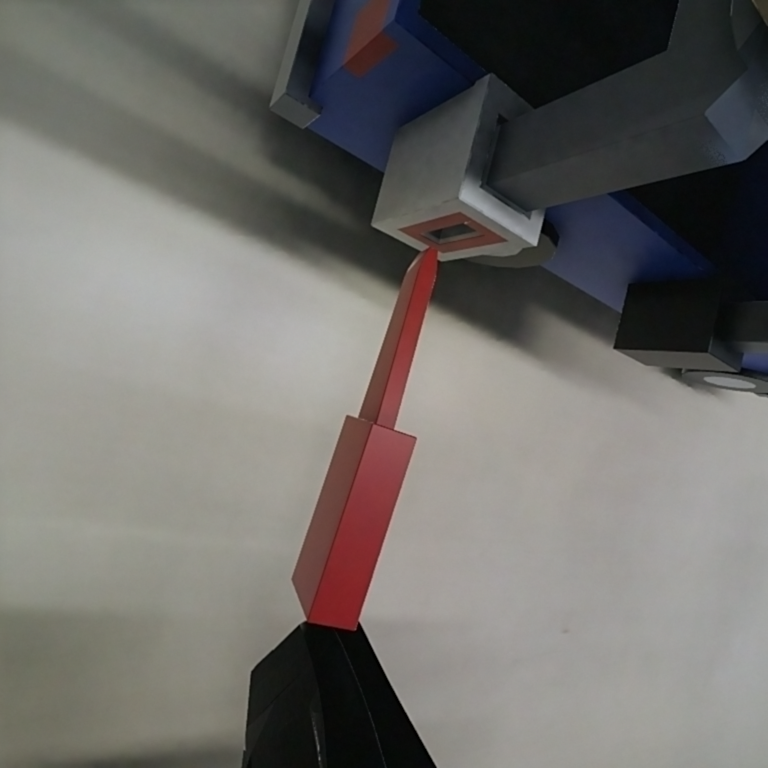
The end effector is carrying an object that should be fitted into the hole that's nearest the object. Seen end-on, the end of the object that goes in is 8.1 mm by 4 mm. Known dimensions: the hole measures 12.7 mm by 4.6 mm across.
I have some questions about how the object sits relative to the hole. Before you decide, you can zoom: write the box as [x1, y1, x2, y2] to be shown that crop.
[280, 140, 540, 400]
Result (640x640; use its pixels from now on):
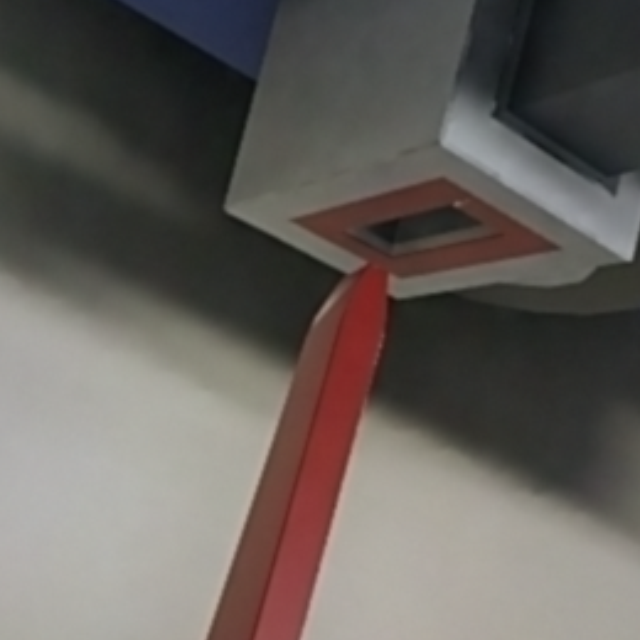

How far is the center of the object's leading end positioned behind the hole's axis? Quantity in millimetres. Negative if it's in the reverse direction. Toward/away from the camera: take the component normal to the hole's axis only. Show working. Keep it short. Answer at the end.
Leading end at (365, 274), hole at (420, 232)
Gap along the axis ≈ 5.8 mm
Pushed straight in, it lands at (382, 209)
Its miss has a component of 12.4 px toward the viewer
Scale that way ≈ 4.38 px/mm
Offset = 12.4 / 4.38 = 2.8 mm
=> -2.8

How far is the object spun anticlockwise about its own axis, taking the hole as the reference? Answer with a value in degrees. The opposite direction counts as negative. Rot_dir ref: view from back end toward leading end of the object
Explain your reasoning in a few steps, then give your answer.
Across its leading end, its midline runs from (352, 269) to (377, 280)
Matched to the hole, that would run from (354, 268) to (375, 281)
So it's rolled about 16° anticlockwise
=> 16

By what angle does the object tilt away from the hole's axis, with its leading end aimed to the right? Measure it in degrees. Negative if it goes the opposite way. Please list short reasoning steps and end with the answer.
Leading end at (365, 274)
30 mm back along its center line: (253, 613)
If it were straight, that would be at (270, 619)
The difference has a component of 18.0 px to the left
At about 12.14 px/mm, that's 18.0 / 12.14 = 1.5 mm
Its back end leans asin(1.5 / 30) = 3° that way, so its leading end points to the right
=> 3

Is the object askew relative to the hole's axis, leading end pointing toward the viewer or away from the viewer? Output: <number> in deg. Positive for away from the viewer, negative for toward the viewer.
2

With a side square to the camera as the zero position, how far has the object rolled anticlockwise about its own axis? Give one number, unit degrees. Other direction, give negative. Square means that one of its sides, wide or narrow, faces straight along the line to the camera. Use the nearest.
-18
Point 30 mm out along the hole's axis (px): (329, 566)
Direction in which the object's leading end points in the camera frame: [0.31, -0.95, 0.08]
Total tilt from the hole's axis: 3°
